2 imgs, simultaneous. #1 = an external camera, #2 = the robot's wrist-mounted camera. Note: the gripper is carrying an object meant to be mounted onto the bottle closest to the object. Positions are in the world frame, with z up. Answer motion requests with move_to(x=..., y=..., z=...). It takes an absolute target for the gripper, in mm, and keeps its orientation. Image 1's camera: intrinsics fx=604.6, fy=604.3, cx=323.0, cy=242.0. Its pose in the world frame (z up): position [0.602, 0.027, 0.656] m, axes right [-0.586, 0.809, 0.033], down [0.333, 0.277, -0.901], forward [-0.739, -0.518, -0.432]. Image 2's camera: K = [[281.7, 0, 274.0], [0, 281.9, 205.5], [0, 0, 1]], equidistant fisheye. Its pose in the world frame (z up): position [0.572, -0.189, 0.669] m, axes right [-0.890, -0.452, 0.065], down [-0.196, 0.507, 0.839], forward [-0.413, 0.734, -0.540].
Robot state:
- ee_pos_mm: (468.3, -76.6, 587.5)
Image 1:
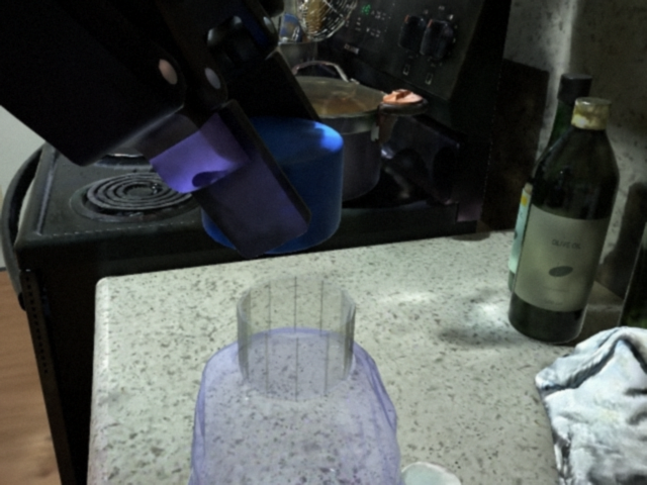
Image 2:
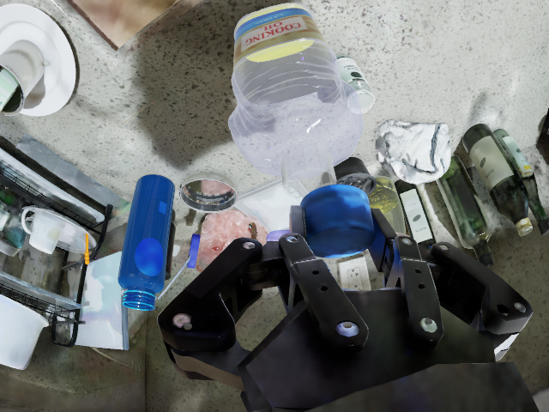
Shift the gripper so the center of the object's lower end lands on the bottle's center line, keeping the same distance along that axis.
move_to(x=473.3, y=-62.7, z=587.5)
